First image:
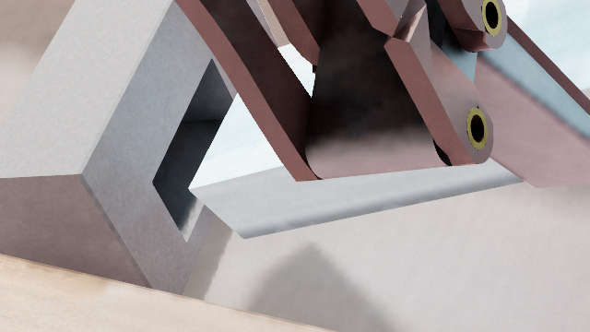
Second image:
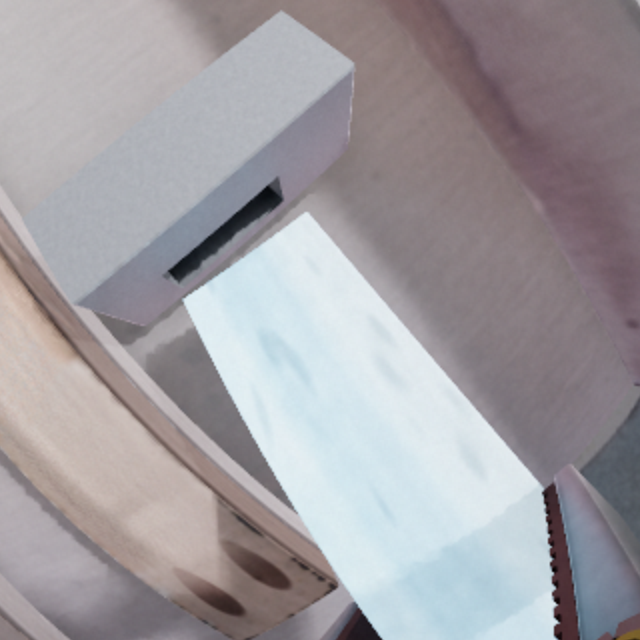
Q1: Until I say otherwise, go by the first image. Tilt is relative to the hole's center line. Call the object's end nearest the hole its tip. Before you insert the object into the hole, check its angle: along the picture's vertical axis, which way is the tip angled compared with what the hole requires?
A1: Down
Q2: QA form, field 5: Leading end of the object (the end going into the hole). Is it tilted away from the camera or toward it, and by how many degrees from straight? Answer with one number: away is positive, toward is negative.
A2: 20.2°
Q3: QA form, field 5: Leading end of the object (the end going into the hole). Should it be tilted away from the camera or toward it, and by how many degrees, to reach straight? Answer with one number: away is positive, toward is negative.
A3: -20.2°
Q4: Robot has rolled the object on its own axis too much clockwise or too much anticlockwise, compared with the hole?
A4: anticlockwise
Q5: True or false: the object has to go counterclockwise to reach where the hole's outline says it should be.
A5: False.
